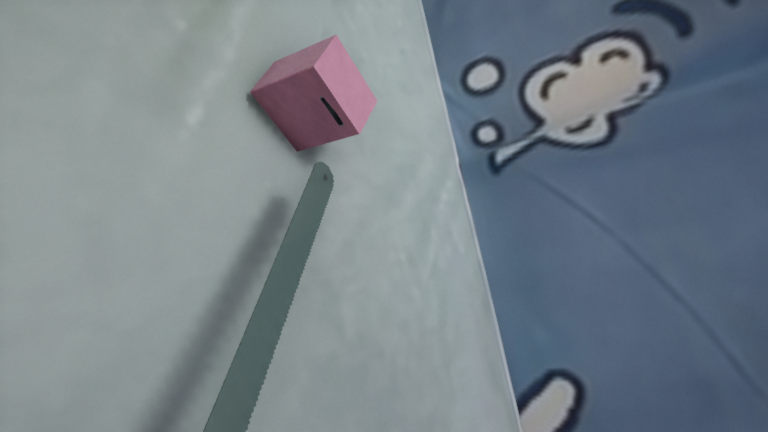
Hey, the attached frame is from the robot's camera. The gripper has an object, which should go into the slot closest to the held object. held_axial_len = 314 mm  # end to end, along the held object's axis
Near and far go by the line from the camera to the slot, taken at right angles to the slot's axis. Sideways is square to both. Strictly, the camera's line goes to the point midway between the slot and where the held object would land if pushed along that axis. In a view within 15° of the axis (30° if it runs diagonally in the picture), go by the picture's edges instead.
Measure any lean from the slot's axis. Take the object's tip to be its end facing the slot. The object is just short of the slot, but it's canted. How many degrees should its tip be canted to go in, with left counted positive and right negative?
-5°
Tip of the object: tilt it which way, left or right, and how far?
5° to the right
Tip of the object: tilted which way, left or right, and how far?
5° to the left
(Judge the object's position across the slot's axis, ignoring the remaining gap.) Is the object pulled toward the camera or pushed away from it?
pushed
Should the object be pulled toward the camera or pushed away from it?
pulled
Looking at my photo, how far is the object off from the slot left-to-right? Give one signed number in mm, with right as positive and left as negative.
+9 mm
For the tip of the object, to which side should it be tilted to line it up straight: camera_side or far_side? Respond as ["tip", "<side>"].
["tip", "camera_side"]
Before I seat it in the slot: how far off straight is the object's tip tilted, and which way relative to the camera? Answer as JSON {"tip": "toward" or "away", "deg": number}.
{"tip": "away", "deg": 7}
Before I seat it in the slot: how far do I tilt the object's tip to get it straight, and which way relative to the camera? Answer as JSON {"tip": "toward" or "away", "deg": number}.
{"tip": "toward", "deg": 7}
